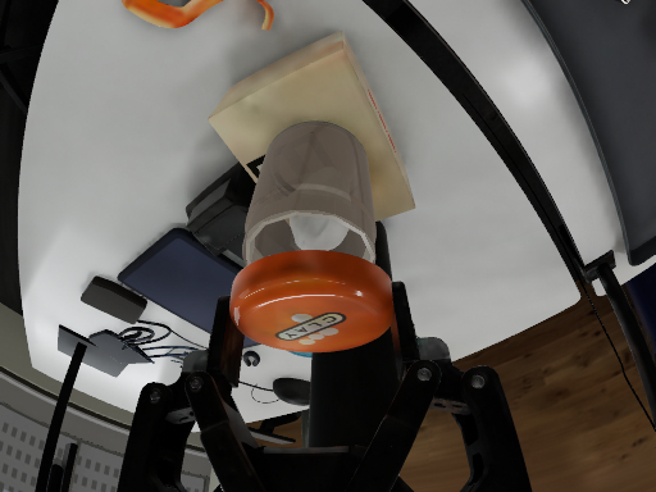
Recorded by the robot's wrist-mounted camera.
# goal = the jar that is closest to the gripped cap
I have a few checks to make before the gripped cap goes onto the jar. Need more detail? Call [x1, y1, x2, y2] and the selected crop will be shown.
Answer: [160, 140, 390, 370]
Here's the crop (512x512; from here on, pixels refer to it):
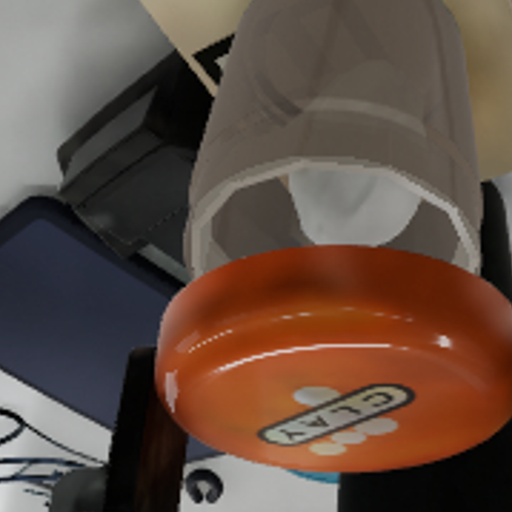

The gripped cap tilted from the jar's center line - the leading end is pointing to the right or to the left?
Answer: Left

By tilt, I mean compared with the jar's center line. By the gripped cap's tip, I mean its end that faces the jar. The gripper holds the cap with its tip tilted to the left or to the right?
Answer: The tip is tilted to the left.

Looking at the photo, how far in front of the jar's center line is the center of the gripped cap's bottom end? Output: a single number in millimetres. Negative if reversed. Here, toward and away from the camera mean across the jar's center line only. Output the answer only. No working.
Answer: +3.0

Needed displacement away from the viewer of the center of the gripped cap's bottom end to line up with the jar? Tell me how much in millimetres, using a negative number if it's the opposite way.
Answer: +3.0

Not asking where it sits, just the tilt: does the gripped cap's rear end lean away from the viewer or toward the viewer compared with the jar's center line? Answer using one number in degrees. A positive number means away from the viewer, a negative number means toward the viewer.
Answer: +6

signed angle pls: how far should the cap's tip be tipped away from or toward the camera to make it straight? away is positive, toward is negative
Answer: +6°
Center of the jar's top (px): [332, 269]
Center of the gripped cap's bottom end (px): [340, 349]
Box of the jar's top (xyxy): [190, 162, 475, 350]
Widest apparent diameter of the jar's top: 286 px
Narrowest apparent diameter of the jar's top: 185 px
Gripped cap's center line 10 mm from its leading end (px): [340, 393]
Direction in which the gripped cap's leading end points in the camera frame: [-0.02, -0.79, 0.61]
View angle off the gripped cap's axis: 61°

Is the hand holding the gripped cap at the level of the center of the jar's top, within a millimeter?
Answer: No
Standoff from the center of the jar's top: 23.4 mm
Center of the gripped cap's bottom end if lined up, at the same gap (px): [326, 356]
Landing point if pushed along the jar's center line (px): [345, 262]
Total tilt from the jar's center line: 6°
